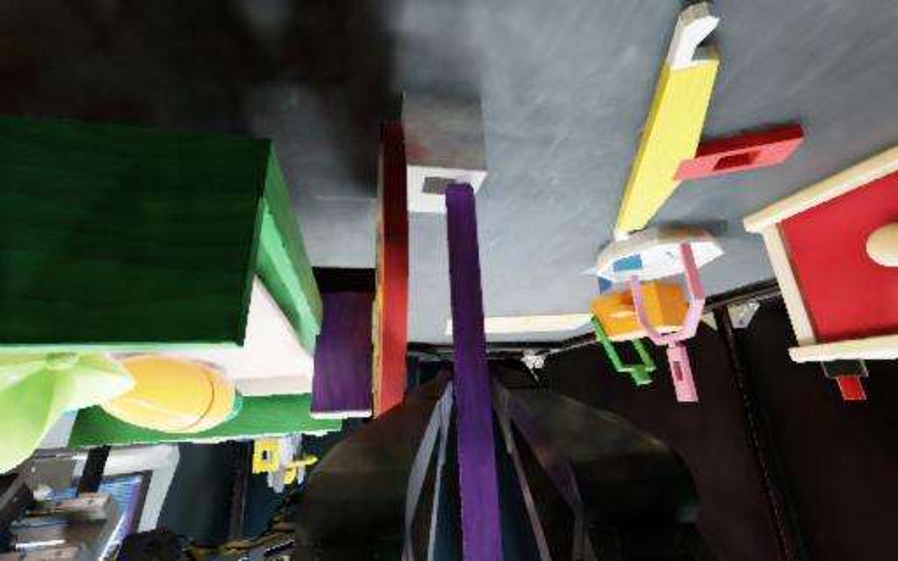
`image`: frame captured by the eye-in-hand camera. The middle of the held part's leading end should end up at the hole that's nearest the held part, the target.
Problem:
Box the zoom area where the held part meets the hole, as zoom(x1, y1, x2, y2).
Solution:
zoom(370, 130, 550, 310)
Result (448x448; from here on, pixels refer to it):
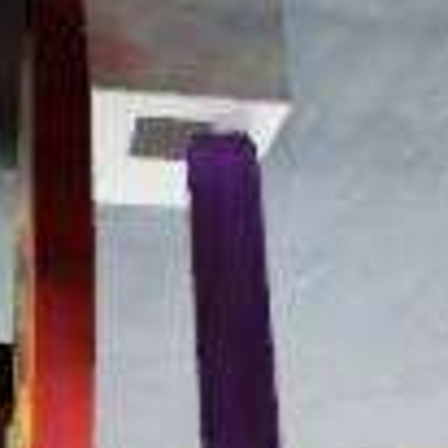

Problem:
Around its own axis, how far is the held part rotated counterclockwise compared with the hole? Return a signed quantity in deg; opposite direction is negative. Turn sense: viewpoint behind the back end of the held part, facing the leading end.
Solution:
14

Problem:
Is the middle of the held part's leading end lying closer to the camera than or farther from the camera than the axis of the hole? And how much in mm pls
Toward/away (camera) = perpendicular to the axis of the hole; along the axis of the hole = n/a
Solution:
1.7 mm farther

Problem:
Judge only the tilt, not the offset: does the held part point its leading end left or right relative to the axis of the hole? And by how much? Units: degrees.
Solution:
0°

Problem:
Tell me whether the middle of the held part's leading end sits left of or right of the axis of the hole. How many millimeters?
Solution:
8.6 mm right
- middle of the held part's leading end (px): x=220, y=145
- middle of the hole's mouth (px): x=169, y=140
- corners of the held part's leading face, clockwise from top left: x=190, y=131, x=250, y=128, x=249, y=157, x=192, y=161
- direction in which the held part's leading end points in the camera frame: [-0.05, -0.96, 0.26]
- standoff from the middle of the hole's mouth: 0.5 mm
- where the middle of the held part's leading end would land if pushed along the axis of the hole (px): x=220, y=142
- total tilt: 2°
